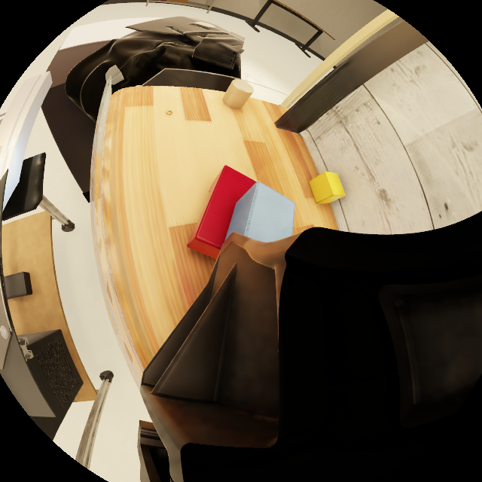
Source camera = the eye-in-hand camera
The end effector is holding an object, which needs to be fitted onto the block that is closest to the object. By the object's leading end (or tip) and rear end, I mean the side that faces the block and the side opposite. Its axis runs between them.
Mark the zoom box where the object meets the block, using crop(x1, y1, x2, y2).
crop(120, 150, 390, 420)
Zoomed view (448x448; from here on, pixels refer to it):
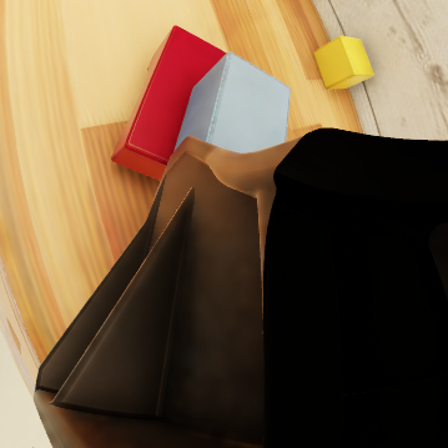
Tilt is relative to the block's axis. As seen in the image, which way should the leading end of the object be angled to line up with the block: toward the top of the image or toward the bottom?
top
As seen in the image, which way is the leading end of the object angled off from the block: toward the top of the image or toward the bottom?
bottom
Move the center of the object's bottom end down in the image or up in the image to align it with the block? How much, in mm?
30 mm up
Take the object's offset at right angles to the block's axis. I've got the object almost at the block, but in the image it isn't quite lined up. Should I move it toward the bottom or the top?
top
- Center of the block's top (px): (184, 92)
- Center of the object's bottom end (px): (205, 167)
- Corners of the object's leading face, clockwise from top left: (192, 86), (248, 116), (220, 256), (149, 234)
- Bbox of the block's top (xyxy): [123, 22, 231, 176]
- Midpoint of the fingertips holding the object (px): (219, 162)
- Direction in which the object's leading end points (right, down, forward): [-0.47, 0.30, 0.83]
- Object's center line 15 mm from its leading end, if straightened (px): (226, 159)
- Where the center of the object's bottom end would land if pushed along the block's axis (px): (200, 169)
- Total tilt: 5°
